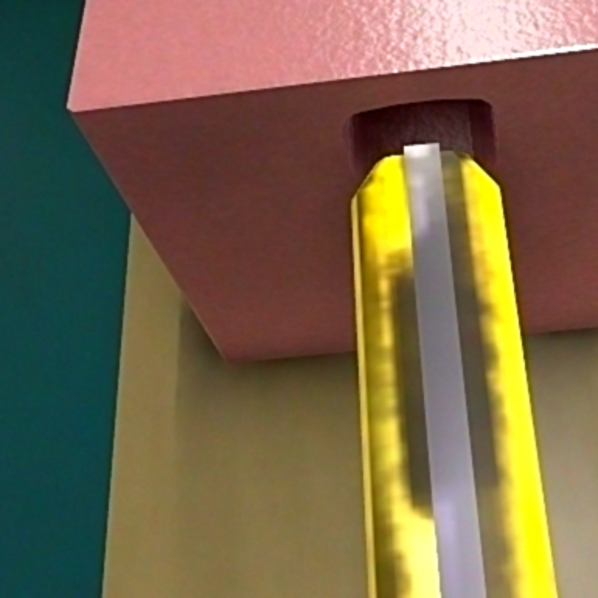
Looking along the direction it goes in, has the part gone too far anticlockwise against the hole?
No

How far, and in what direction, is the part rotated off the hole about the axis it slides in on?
3 degrees clockwise

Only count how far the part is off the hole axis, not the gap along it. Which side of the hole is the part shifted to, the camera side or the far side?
The camera side, 4.7 mm.
